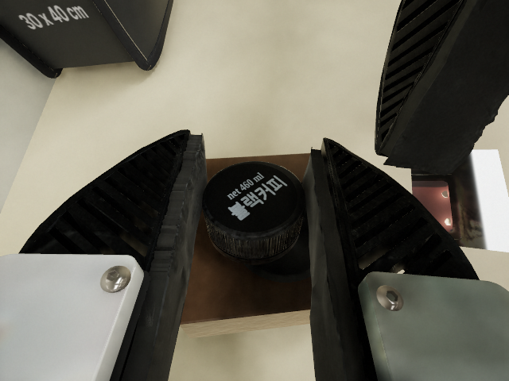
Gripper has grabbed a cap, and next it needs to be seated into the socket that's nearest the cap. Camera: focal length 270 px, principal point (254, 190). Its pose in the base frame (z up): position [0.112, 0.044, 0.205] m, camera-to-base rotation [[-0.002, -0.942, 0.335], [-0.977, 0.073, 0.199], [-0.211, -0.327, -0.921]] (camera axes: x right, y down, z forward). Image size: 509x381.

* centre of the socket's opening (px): (283, 231)
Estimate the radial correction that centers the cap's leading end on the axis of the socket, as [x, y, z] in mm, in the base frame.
[0.1, -13.0, -3.4]
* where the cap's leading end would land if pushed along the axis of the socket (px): (253, 231)
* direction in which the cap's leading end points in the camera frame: [-0.01, 0.68, 0.73]
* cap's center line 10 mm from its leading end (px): (254, 208)
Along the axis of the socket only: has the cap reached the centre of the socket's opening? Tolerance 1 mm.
no
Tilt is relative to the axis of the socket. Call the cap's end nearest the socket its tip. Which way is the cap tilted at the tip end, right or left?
Right
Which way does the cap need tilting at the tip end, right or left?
Left
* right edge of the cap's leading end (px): (300, 229)
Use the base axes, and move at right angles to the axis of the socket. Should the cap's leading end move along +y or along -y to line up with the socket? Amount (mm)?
13 mm -y
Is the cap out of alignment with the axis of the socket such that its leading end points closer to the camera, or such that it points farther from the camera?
closer
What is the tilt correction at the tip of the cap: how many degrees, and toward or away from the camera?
4° away from the camera
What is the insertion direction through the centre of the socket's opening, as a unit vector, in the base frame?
[-0.33, 0.23, -0.92]
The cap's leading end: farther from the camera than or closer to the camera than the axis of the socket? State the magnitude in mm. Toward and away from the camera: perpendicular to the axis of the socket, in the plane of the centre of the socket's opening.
3 mm closer
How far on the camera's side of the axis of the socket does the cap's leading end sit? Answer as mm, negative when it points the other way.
3
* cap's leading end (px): (254, 223)
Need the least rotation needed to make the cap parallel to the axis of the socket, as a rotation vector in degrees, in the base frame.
[1, -4, -1]
